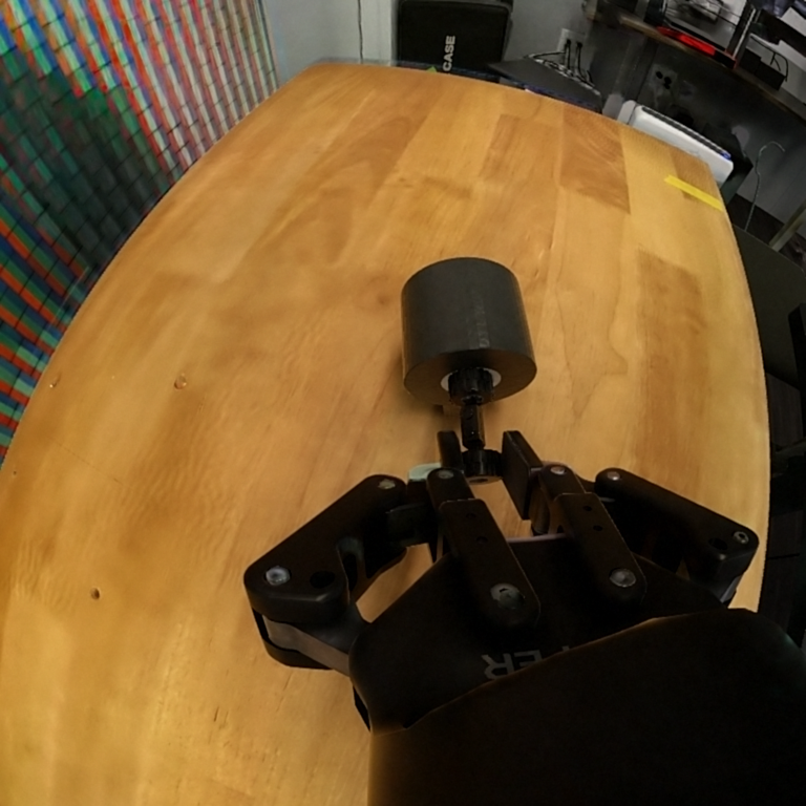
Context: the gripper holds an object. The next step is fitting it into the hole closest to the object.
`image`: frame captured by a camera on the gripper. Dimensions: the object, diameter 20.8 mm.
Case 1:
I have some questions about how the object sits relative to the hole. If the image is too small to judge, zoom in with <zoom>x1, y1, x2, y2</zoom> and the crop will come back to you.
<zoom>360, 290, 580, 510</zoom>
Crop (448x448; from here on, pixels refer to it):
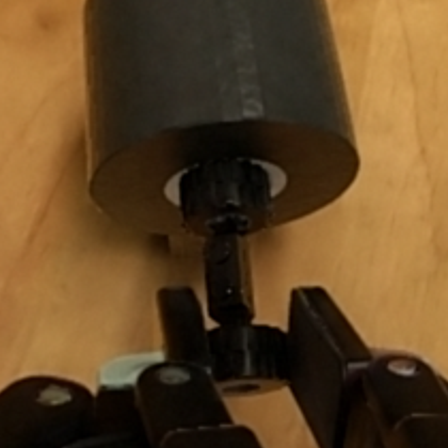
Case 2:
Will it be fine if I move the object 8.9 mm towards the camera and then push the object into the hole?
Not yet. That move goes the wrong way. Move the object 8.9 mm away from the camera. Then push it straight in.
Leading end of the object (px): (223, 178)
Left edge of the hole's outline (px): (176, 192)
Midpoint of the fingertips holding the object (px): (238, 330)
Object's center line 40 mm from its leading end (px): (238, 348)
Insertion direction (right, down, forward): [-0.03, -0.93, 0.37]
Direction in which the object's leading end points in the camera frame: [-0.02, -0.92, 0.40]
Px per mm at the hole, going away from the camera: 1.7
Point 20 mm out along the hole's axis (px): (234, 265)
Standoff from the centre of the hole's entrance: 1.9 mm
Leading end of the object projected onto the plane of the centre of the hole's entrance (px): (222, 170)
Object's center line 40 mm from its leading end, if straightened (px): (240, 349)
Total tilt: 2 degrees
